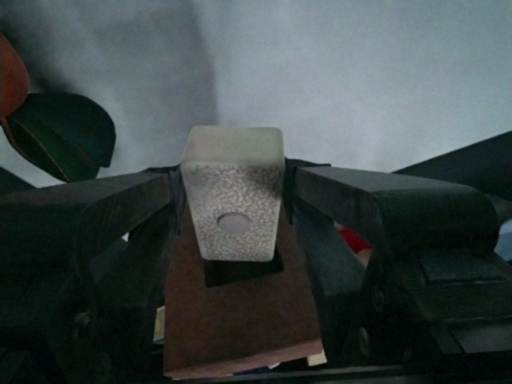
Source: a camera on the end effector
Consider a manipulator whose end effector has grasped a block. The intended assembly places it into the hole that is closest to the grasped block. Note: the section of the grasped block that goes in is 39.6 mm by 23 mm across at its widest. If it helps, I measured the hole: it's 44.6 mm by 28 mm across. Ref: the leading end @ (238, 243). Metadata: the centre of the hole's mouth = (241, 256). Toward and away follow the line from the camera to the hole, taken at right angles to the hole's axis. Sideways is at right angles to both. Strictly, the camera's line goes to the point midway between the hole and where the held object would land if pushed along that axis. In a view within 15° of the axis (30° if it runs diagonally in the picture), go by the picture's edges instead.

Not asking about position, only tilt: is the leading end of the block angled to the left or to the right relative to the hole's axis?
left
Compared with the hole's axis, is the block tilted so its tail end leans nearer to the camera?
no
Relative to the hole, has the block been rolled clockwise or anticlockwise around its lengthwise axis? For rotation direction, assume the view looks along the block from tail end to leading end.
clockwise
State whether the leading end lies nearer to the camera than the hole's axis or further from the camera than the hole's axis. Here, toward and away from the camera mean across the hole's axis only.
further
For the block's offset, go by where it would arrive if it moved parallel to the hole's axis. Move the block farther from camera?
No
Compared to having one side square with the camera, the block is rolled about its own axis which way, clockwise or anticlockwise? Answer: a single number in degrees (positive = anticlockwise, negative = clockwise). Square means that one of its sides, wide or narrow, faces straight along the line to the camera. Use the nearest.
-8.5
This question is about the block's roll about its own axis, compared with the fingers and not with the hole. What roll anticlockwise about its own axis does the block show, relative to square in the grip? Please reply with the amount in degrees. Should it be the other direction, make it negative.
-5.4
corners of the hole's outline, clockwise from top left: (202, 243), (274, 227), (285, 270), (205, 288)
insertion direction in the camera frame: [0.12, 0.60, 0.79]
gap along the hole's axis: 5.6 mm
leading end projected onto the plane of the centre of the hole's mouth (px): (240, 247)
